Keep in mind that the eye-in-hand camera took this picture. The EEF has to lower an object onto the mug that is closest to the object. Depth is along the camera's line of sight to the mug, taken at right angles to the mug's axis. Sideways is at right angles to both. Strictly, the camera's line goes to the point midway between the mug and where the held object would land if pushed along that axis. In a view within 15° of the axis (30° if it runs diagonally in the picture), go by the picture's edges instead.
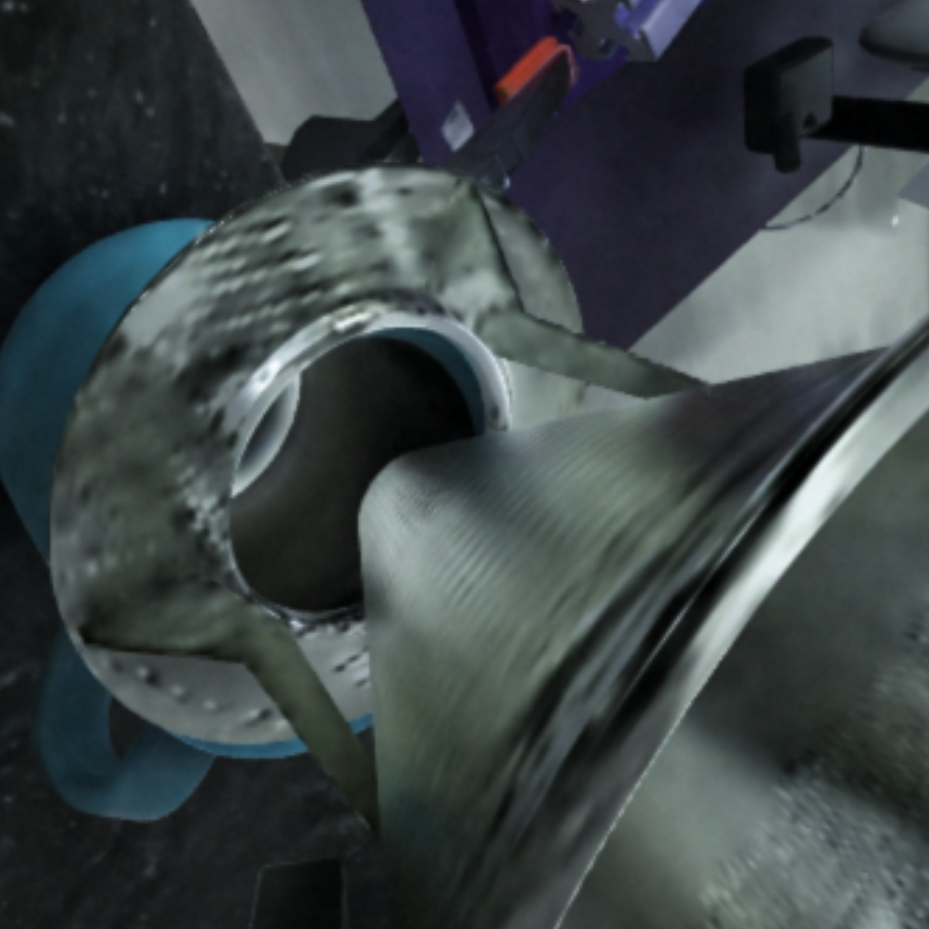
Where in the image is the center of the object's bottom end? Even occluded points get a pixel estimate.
[365, 472]
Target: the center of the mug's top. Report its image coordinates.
[355, 546]
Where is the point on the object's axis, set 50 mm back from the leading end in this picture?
[603, 650]
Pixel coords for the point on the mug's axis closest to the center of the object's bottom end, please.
[361, 551]
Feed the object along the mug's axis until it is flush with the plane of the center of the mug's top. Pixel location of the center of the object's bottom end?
[359, 467]
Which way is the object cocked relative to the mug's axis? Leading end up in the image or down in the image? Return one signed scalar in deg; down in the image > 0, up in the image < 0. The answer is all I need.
-1
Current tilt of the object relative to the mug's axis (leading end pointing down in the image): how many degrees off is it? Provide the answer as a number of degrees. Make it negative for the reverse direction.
-1
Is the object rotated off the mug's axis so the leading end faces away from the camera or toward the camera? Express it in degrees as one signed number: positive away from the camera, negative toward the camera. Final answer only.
-1
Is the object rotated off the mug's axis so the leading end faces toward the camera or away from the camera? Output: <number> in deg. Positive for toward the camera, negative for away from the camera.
1
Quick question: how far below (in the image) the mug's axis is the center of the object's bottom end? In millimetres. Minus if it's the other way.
-10.4
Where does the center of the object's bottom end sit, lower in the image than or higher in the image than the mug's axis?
Higher
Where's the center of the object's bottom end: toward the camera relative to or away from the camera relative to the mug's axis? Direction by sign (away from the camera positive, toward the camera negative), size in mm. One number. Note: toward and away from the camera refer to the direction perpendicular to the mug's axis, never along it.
-10.1
